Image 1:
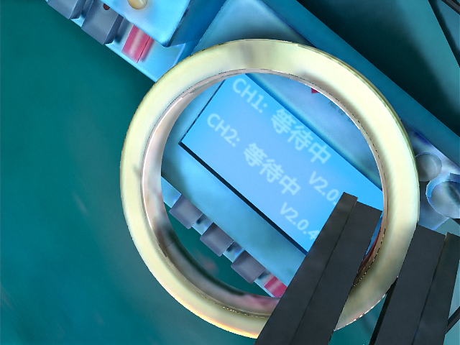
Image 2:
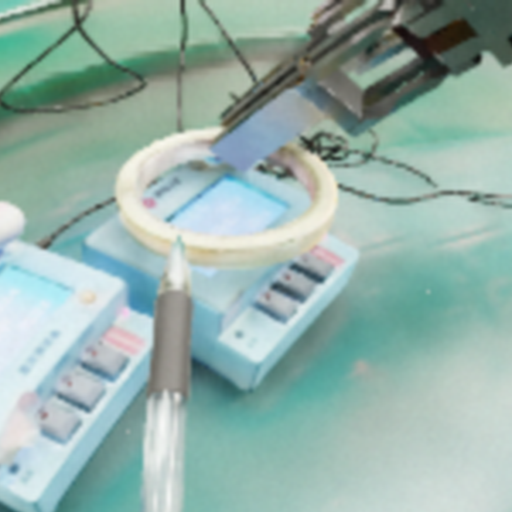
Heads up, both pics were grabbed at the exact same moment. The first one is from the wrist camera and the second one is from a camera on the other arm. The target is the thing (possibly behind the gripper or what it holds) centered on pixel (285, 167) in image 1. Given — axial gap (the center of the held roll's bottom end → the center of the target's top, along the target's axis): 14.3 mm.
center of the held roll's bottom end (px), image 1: (264, 189)
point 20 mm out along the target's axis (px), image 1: (269, 187)
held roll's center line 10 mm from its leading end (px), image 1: (255, 198)
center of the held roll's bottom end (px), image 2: (226, 200)
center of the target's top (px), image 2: (214, 218)
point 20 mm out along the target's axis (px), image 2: (219, 186)
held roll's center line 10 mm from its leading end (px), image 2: (226, 184)
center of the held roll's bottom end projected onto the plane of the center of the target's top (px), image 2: (222, 222)
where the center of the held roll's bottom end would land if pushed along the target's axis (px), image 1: (275, 175)

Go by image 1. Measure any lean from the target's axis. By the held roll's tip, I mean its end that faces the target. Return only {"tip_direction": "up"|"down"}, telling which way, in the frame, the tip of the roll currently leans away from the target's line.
{"tip_direction": "down"}

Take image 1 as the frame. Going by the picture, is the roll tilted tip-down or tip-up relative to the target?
tip-down

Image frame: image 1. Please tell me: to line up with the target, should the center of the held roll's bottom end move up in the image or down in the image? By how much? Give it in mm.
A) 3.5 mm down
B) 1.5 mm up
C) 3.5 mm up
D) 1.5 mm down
C

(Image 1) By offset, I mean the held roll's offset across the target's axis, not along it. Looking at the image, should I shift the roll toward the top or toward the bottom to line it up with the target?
Shift it toward the top of the image.
